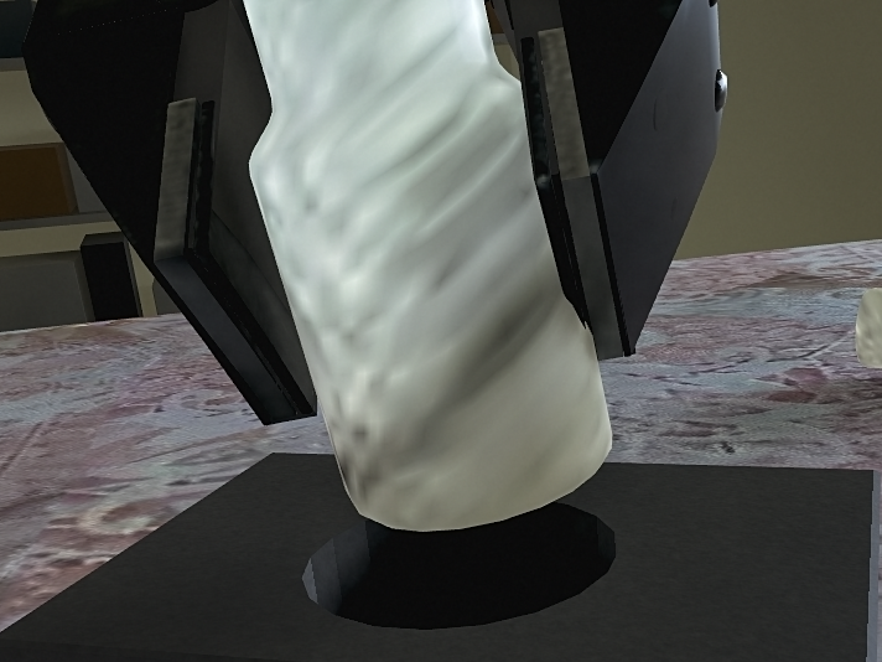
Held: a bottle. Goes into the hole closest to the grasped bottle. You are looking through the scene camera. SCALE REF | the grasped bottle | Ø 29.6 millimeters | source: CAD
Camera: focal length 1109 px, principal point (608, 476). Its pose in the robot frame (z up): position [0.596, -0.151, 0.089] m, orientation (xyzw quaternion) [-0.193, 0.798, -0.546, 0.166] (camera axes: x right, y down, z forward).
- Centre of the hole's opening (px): (462, 554)
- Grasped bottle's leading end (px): (485, 479)
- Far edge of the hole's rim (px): (458, 498)
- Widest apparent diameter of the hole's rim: 314 px
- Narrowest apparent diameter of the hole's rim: 127 px
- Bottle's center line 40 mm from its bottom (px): (393, 109)

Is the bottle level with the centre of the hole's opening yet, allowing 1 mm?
No
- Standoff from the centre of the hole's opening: 8.6 mm
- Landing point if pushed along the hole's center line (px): (492, 549)

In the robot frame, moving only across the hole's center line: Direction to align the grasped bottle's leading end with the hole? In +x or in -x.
+x

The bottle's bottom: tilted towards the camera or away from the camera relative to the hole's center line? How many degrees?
Away, 0.7°

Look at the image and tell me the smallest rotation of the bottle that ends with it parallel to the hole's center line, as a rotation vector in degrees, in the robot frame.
[5, -6, 0]

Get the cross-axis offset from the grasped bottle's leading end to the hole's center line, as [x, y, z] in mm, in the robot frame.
[2.5, 2.4, 0.0]

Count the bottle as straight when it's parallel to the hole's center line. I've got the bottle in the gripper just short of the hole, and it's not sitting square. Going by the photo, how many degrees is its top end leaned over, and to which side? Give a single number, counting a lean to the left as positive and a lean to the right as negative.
7.8°

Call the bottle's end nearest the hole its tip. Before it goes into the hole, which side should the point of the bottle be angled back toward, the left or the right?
It should be angled back toward the left.

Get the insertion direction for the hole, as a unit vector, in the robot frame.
[0.00, 0.00, -1.00]

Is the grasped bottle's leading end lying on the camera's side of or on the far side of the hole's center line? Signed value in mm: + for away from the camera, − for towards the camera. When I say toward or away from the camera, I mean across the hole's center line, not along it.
0.4
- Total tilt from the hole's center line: 7.8°
